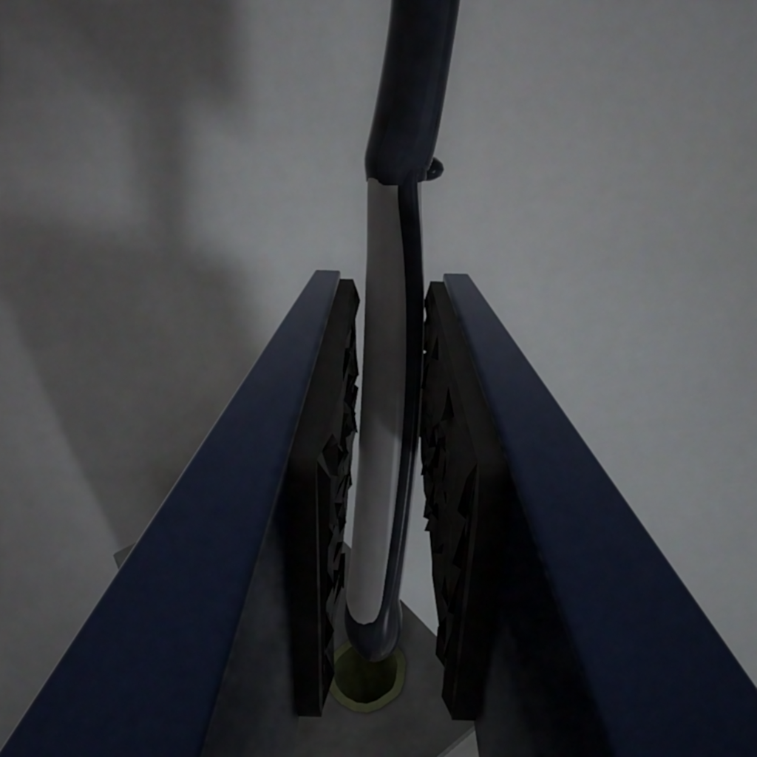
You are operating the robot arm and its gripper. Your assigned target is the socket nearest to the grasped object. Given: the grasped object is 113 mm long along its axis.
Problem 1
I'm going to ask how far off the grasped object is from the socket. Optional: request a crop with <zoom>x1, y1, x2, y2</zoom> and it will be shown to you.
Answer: <zoom>200, 437, 520, 757</zoom>
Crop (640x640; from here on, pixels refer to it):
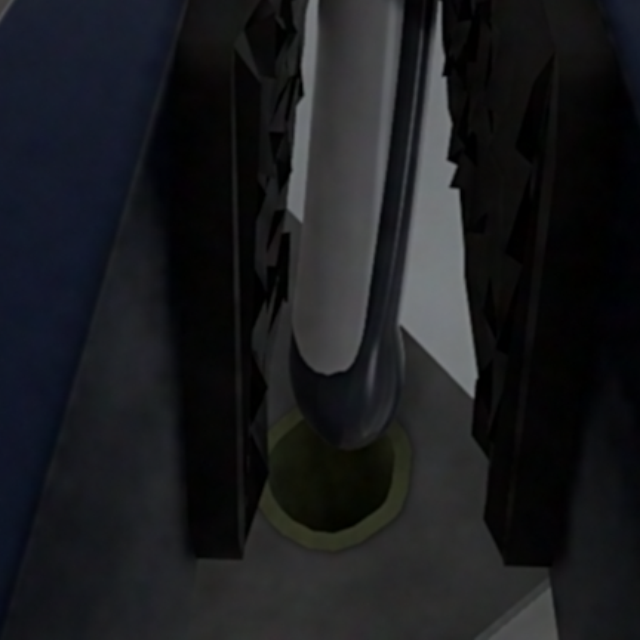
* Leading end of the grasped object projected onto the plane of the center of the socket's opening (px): (356, 465)

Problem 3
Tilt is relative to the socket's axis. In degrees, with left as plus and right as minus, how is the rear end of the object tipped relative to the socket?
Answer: -12.6°

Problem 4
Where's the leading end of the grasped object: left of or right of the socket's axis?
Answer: Right
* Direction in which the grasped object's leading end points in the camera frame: [-0.05, 0.91, 0.41]

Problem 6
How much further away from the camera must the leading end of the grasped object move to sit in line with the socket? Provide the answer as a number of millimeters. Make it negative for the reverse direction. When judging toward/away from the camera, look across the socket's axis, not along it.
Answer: 0.6

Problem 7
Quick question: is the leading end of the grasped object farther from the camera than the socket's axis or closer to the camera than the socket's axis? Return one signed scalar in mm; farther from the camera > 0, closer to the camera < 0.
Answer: -0.6
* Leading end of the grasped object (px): (343, 414)
